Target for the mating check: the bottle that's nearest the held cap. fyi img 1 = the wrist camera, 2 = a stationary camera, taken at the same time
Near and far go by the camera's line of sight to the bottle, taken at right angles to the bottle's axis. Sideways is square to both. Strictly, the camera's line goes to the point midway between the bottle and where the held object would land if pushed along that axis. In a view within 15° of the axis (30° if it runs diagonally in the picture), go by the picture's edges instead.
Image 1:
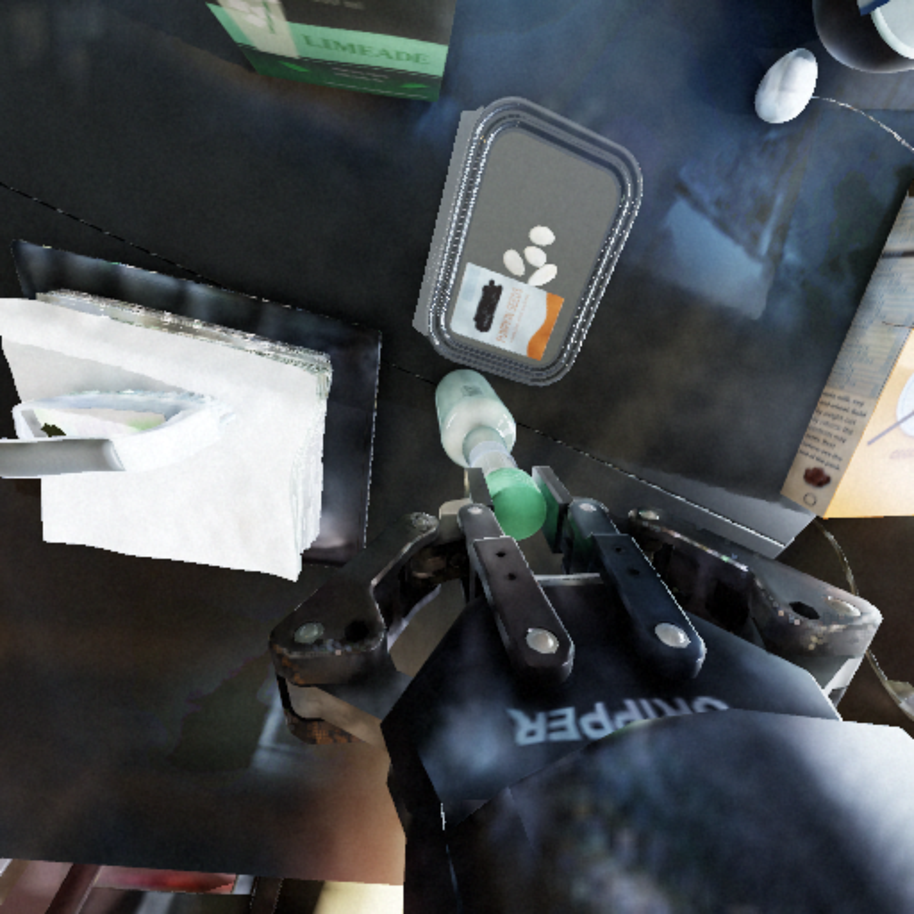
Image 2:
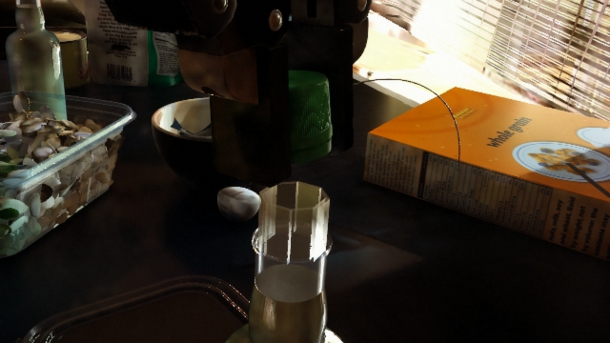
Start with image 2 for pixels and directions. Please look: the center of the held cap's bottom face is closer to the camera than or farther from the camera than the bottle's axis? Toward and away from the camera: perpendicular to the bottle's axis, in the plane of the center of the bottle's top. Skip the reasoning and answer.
Farther

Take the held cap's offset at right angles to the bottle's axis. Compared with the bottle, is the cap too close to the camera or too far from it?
Too far

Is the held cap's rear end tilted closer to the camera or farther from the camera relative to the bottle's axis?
Farther

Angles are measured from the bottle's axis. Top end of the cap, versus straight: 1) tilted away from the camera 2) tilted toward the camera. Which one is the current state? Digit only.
1

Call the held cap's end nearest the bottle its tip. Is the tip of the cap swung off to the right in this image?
Yes.
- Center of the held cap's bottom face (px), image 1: (506, 492)
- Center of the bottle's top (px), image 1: (499, 485)
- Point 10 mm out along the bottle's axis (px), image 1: (503, 496)
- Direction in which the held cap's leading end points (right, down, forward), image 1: [-0.06, -0.30, 0.95]
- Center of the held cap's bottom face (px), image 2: (288, 150)
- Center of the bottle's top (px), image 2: (294, 195)
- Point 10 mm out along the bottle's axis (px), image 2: (296, 164)
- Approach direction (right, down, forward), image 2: [-0.06, 0.92, 0.39]
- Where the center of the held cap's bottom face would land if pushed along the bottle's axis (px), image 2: (286, 191)
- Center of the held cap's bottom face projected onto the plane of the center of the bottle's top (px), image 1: (500, 479)

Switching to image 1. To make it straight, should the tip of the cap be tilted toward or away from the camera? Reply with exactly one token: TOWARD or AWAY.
TOWARD
